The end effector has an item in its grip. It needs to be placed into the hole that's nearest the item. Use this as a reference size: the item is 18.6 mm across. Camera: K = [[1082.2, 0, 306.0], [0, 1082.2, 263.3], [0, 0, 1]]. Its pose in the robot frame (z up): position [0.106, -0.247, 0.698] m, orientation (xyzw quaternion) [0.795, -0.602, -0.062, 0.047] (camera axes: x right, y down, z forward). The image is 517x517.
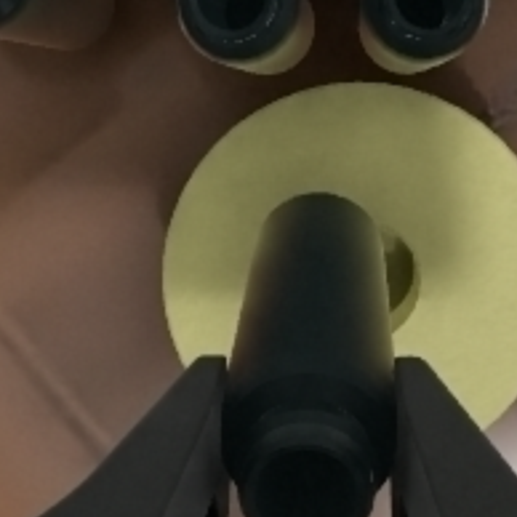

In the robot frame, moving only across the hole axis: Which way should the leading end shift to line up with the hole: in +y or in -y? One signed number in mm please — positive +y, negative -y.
-8.4
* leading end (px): (318, 251)
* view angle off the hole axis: 10 deg
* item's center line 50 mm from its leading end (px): (309, 422)
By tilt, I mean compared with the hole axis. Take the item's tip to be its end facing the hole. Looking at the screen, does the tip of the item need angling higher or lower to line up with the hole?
Lower
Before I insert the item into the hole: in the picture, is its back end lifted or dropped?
Dropped
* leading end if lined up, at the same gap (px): (360, 315)
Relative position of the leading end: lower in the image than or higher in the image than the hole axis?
higher
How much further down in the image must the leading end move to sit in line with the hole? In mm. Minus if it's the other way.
9.5
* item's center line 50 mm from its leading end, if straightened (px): (303, 320)
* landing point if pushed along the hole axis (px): (324, 228)
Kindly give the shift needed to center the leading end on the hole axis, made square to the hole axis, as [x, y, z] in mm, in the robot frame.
[-7.5, -8.4, 0.0]
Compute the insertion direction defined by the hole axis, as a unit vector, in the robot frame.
[0.00, 0.00, -1.00]
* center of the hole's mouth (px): (359, 283)
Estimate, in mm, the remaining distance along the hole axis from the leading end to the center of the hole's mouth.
Hard to tell from nearly end-on: roughly 19 to 38 mm. A side view would help.
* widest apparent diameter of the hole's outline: 123 px
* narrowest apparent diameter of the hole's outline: 120 px
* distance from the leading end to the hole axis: 11.3 mm
